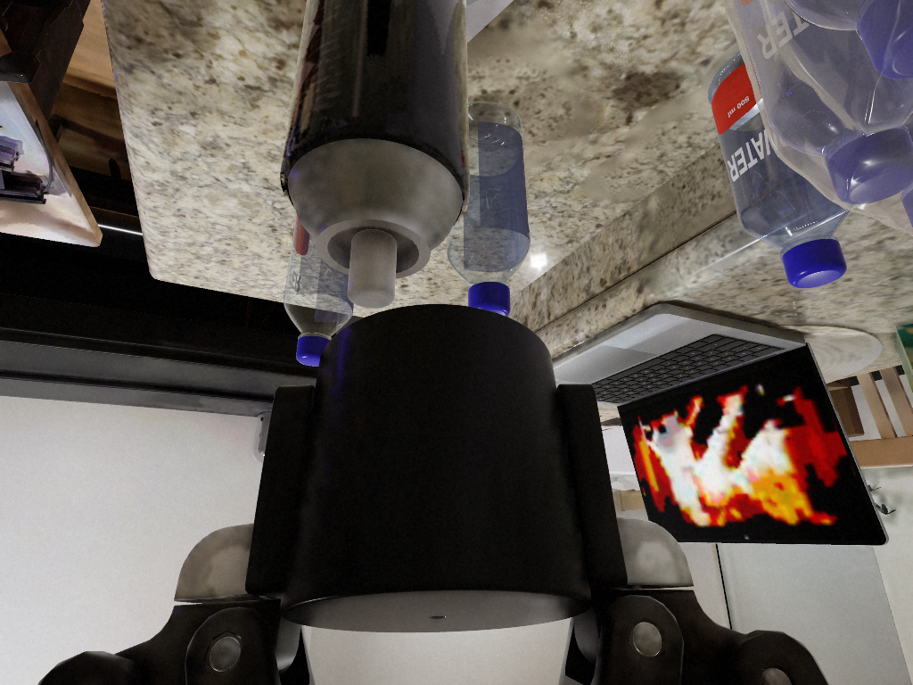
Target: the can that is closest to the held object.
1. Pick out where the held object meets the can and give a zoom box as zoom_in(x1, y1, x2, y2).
zoom_in(250, 120, 680, 550)
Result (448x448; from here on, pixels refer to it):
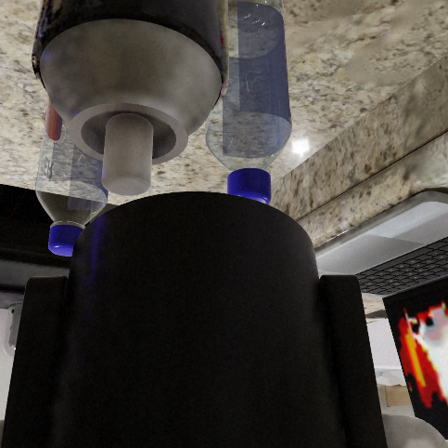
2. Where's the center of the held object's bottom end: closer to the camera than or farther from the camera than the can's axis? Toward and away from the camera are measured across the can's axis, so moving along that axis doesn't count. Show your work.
Leading end at [194, 267], can at [126, 187]
Gap along the axis ≈ 22.7 mm
Pushed straight on, it lands at [195, 173]
Its miss has a component of 16.8 px closer to the camera
Scale that way ≈ 1.9 px/mm
Offset = 16.8 / 1.9 = 8.8 mm
Final answer: Closer
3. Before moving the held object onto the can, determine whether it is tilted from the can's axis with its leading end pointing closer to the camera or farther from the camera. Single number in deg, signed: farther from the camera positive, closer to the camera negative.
15
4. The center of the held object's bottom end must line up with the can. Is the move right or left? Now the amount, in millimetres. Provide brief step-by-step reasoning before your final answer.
Leading end at [194, 267], can at [126, 187]
Gap along the axis ≈ 22.7 mm
Pushed straight on, it lands at [195, 173]
Its miss has a component of 68.6 px right
Scale that way ≈ 4.22 px/mm
Offset = 68.6 / 4.22 = 16.3 mm
Final answer: 16.3 mm left
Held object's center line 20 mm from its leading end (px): [195, 355]
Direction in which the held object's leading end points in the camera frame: [-0.03, -0.81, 0.59]
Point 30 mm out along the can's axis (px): [118, 308]
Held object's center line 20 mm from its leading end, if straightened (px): [194, 362]
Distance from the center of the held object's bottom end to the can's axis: 18.5 mm
